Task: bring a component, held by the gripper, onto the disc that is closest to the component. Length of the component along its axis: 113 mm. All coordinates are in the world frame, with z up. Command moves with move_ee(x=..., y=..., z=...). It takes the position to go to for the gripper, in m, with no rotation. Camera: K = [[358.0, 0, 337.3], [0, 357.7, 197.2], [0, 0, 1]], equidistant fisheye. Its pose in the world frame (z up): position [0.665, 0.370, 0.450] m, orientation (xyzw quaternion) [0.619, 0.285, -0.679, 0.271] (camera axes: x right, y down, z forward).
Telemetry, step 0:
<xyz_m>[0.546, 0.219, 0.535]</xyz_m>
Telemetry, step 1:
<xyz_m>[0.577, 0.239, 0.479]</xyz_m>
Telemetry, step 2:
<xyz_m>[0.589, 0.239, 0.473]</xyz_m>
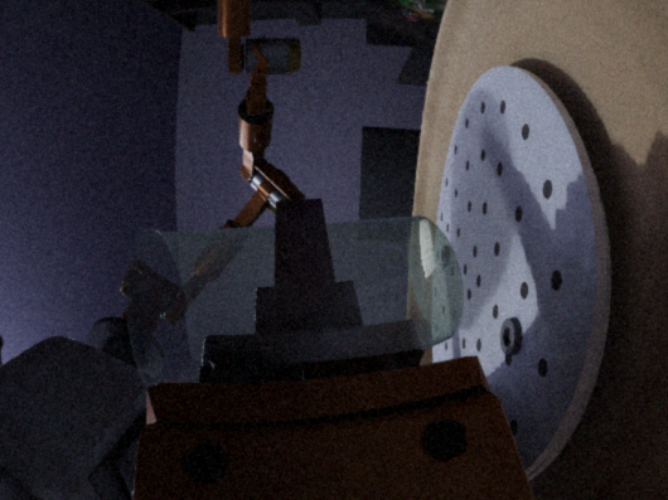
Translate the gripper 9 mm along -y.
move_ee(x=0.589, y=0.230, z=0.473)
